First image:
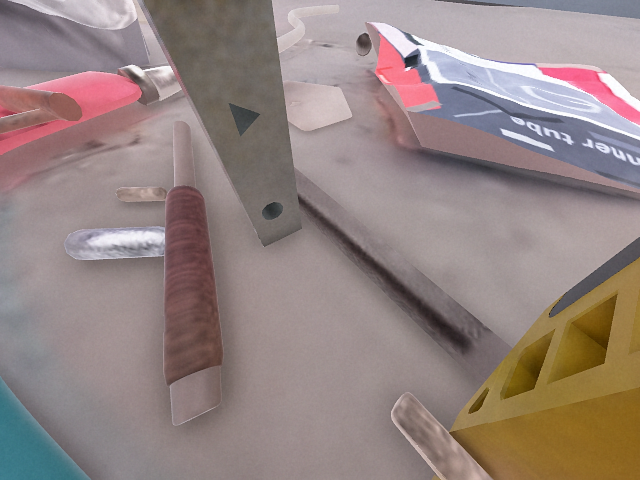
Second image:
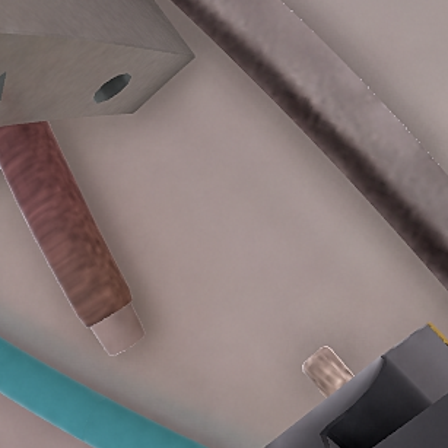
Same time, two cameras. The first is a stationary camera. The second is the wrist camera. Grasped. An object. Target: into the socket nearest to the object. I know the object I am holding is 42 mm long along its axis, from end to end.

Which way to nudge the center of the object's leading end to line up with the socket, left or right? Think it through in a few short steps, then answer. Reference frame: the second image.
Leading end at (312, 354), socket at (112, 88)
Gap along the axis ≈ 73.0 mm
Pushed straight in, it lands at (120, 86)
Its miss has a component of 8.1 px right
Scale that way ≈ 4.73 px/mm
Offset = 8.1 / 4.73 = 1.7 mm
Answer: left
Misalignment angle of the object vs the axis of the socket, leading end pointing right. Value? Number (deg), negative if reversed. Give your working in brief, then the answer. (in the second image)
Leading end at (312, 354)
10 mm back along its center line: (342, 389)
If it were straight, that would be at (338, 389)
The difference has a component of 3.5 px right
At about 4.51 px/mm, that's 3.5 / 4.51 = 0.8 mm
Its tail end leans asin(0.8 / 10) = 5° that way, so its leading end points left
Answer: -5
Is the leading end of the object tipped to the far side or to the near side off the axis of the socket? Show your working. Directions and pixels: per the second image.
Leading end at (312, 354)
10 mm back along its center line: (342, 389)
If it were straight, that would be at (338, 389)
The difference has a component of 3.4 px to the near side
At about 1.43 px/mm, that's 3.4 / 1.43 = 2.4 mm
Its tail end leans asin(2.4 / 10) = 14° that way, so its leading end points to the far side
Answer: far side
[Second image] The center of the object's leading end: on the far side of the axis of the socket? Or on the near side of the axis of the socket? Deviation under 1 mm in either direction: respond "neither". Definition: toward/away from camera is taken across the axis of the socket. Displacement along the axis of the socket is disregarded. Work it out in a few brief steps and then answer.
The second image: leading end at (312, 354), socket at (112, 88)
The first image: leading end at (397, 402), socket at (272, 211)
Let g be the gap along the axis, d the offset away from the second image's camera, and s the offset to the right in the second image
s ≈ 1.7 mm
In the second image it looks 68.2 mm out along the axis: 0.92 g + 0.38 d = 68.2
In the first image it looks 0.2 mm across the axis (right is positive): -0.59 d + 0.8 s = 0.2
Solving: g = 73.3 mm, d = 2.0 mm
Answer: far side
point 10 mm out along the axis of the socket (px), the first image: (283, 227)
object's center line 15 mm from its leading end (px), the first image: (460, 472)
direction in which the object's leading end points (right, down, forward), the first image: [-0.66, -0.52, 0.54]
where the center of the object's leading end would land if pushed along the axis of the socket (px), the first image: (275, 214)
